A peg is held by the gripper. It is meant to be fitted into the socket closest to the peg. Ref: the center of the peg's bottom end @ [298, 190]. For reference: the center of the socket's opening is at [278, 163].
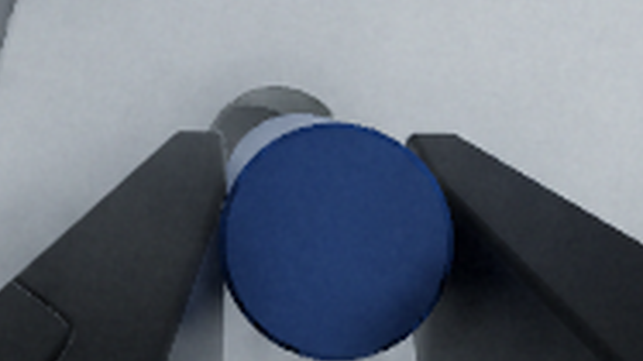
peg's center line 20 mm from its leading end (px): [309, 205]
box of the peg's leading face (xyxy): [222, 113, 374, 267]
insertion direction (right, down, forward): [-0.21, 0.25, 0.95]
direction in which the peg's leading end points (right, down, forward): [-0.01, 0.10, 0.99]
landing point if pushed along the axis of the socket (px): [289, 193]

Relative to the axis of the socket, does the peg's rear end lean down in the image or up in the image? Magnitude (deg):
9° down

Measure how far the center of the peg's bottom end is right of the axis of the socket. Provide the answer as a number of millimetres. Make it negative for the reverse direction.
1

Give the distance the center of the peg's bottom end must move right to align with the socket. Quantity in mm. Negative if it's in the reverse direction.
-1

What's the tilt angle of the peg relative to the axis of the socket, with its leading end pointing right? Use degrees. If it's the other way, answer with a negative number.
11

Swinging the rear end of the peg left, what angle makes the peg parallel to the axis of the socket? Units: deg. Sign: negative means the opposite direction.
-11

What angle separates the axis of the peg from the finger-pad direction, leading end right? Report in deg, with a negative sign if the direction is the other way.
2

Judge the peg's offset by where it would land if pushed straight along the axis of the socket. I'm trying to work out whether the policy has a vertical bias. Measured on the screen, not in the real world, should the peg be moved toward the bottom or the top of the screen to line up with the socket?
Top

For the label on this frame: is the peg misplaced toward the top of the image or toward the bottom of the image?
Bottom
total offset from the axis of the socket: 3 mm
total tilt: 14°
